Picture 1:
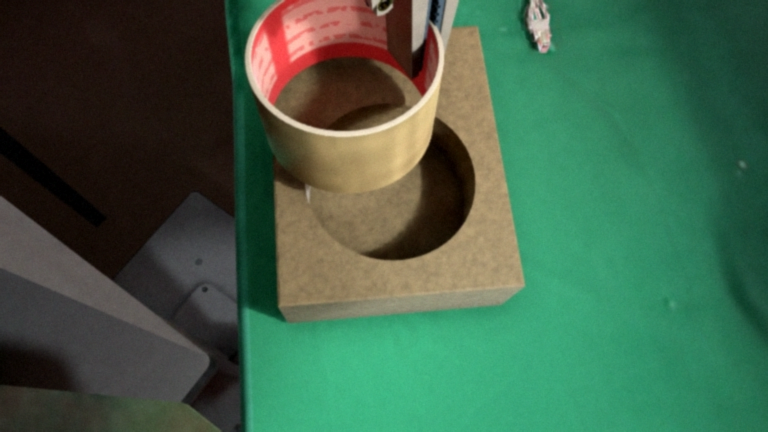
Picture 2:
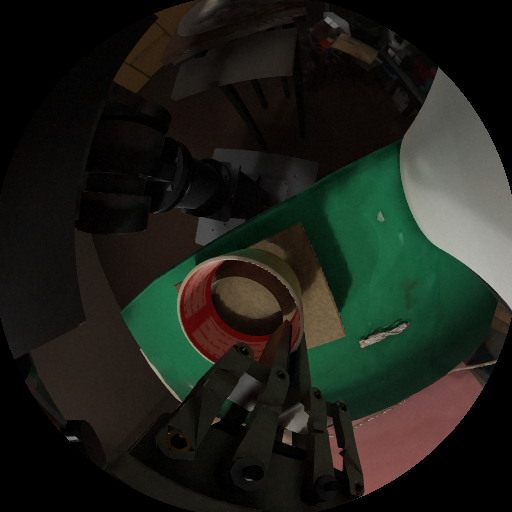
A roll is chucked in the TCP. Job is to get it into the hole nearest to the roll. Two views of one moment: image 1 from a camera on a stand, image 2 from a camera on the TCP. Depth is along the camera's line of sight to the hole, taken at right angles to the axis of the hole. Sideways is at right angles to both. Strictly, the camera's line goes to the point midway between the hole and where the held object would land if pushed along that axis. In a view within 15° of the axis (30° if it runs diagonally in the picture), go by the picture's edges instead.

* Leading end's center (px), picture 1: (349, 119)
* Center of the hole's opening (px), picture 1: (390, 177)
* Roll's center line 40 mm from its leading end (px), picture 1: (345, 65)
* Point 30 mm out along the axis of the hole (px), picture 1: (395, 150)
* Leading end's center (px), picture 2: (252, 296)
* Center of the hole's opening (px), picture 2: (239, 317)
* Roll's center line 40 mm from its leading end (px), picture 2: (238, 317)
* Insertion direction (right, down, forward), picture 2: [0.26, -0.18, 0.95]
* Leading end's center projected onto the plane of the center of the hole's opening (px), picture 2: (255, 292)
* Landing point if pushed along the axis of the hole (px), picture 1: (349, 130)
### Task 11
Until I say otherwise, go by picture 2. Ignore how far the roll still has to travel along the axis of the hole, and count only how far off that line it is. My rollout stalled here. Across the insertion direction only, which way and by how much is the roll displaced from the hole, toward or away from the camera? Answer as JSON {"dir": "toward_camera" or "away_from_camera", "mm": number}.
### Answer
{"dir": "toward_camera", "mm": 33}
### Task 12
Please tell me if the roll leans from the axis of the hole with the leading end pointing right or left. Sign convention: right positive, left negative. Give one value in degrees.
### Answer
-0.9
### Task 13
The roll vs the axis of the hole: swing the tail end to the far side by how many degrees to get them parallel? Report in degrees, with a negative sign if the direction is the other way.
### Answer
4.9
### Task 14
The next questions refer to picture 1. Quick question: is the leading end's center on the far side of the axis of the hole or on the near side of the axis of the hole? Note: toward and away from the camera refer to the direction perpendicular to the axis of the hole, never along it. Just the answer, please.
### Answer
Far side
